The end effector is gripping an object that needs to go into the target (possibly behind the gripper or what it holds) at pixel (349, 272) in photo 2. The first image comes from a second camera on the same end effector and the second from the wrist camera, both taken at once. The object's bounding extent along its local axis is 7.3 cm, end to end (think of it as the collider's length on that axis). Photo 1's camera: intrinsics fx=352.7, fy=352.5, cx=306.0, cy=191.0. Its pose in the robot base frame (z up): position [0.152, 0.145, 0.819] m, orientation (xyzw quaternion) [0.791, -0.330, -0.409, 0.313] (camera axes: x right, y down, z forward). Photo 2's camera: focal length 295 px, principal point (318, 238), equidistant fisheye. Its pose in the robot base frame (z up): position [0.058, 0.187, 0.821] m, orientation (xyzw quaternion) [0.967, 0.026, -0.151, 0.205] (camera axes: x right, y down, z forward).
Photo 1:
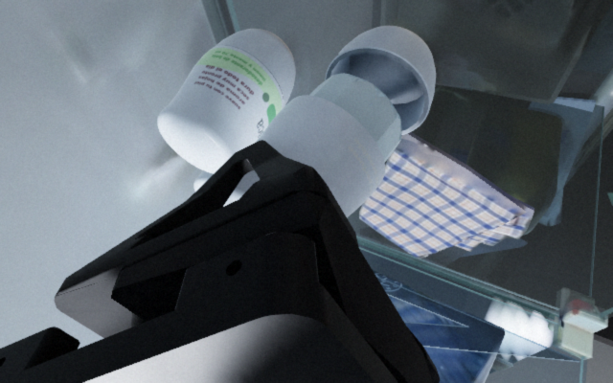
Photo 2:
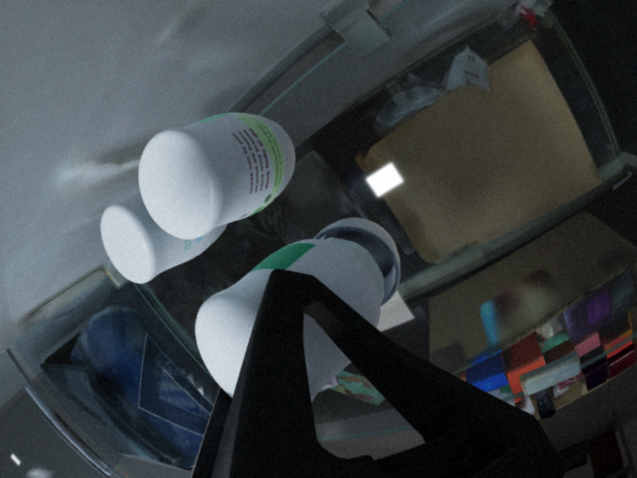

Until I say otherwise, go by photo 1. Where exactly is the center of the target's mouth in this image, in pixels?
(374, 96)
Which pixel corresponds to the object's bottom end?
(359, 114)
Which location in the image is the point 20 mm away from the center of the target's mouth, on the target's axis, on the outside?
(359, 124)
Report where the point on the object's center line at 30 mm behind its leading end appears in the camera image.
(322, 157)
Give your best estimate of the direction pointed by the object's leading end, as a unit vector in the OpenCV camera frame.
[0.62, -0.71, 0.34]
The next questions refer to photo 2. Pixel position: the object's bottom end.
(339, 282)
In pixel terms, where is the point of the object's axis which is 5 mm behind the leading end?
(335, 286)
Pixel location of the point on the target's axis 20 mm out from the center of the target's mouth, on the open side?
(340, 293)
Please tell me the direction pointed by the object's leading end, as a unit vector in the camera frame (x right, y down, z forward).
[0.46, -0.23, 0.86]
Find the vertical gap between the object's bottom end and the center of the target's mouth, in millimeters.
13 mm
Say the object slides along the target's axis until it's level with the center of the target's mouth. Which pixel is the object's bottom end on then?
(345, 270)
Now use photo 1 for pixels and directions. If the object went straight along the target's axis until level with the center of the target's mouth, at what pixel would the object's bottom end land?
(369, 97)
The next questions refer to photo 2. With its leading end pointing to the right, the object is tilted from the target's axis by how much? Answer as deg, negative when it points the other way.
12
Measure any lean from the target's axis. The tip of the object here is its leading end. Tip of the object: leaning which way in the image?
Right
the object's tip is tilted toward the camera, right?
no
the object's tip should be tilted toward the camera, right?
yes
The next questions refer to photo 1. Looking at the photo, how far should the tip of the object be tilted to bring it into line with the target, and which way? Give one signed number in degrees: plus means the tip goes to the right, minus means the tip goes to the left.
-11°
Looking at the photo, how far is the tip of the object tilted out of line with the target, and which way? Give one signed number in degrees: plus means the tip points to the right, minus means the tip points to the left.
11°
